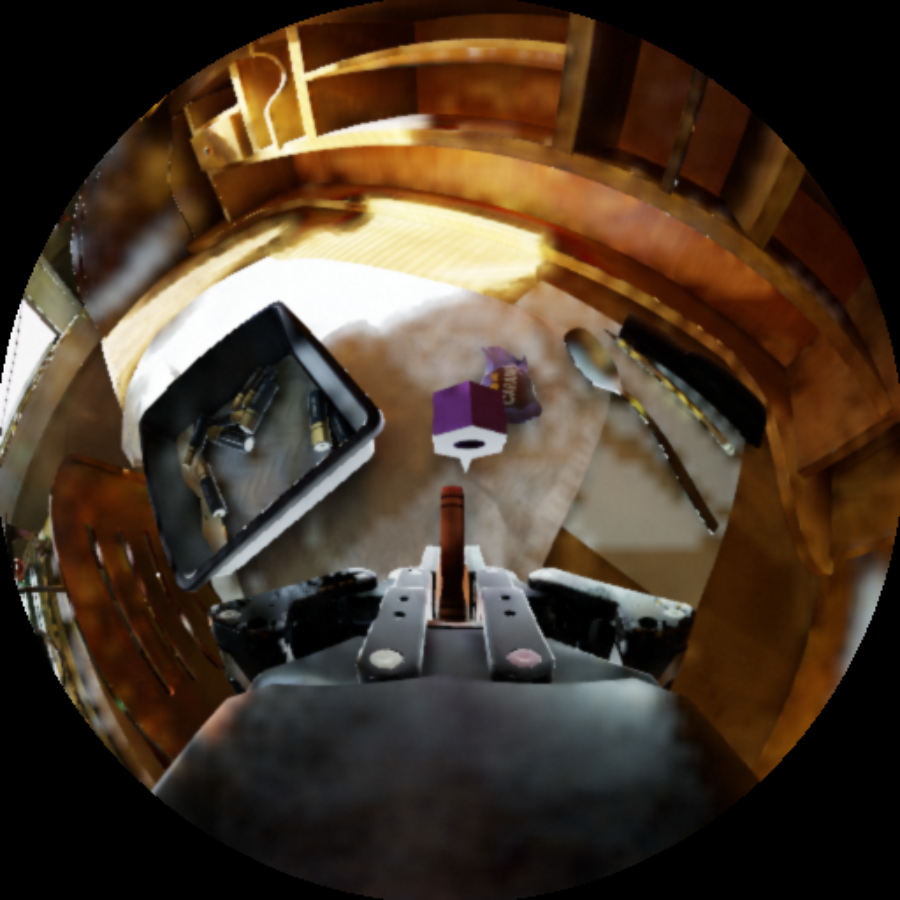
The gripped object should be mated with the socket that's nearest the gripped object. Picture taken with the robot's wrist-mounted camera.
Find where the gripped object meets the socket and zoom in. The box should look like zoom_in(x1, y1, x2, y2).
zoom_in(370, 390, 560, 580)
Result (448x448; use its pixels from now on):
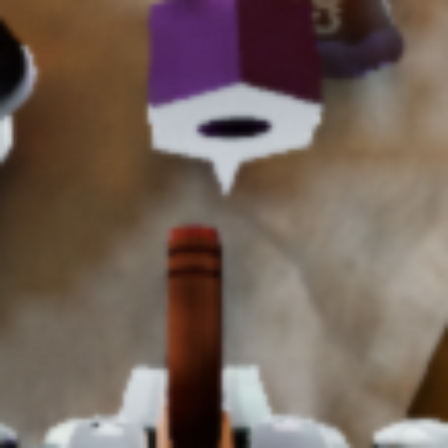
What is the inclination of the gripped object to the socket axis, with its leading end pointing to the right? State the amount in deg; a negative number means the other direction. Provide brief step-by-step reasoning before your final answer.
Leading end at (194, 230)
30 mm back along its center line: (194, 359)
If it were straight, that would be at (197, 361)
The difference has a component of 2.3 px to the left
At about 4.59 px/mm, that's 2.3 / 4.59 = 0.5 mm
Its tail end leans asin(0.5 / 30) = 1° that way, so its leading end points to the right
So: +1
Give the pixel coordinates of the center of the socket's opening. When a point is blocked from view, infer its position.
(234, 128)
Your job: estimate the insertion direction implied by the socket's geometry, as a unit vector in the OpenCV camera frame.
[-0.02, -0.92, 0.40]
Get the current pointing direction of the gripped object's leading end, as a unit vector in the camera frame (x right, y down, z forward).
[0.00, -0.89, 0.46]
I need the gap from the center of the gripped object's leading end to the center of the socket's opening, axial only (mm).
21.5
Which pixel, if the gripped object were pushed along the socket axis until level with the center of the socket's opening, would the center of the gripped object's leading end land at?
(192, 143)
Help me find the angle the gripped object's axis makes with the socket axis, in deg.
4
